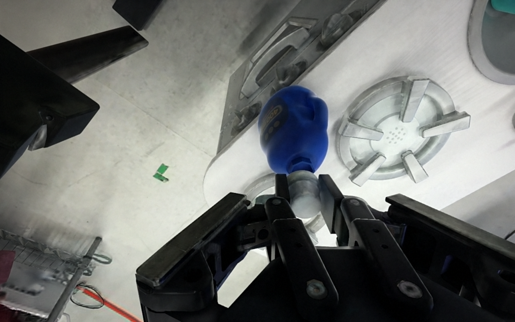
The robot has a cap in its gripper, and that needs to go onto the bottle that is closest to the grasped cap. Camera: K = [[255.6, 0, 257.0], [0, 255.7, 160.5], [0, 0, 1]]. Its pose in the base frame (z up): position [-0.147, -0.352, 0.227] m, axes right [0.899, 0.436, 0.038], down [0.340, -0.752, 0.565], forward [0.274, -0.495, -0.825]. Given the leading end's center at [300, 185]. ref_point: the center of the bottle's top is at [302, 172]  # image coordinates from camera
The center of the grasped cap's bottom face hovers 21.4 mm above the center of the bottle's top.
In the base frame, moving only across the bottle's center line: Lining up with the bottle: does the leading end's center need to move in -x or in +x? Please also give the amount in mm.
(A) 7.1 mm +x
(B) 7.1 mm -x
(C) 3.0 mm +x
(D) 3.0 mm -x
A

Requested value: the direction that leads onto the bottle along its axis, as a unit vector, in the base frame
[0.00, 0.00, -1.00]

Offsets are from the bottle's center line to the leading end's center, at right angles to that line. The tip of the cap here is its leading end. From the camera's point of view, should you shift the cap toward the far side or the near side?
The far side

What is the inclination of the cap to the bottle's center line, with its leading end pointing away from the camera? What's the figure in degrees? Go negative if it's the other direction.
6.3

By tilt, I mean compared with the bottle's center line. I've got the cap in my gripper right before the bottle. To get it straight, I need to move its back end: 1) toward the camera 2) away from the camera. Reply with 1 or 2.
2

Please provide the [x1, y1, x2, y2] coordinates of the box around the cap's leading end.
[282, 169, 318, 199]

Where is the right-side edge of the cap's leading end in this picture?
[318, 180]

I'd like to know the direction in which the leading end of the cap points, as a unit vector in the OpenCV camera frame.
[0.01, -0.48, 0.88]

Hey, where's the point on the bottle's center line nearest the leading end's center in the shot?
[307, 190]

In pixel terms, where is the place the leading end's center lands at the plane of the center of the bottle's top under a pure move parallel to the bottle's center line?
[295, 166]

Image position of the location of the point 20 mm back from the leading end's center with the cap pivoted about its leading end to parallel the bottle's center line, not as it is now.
[306, 206]
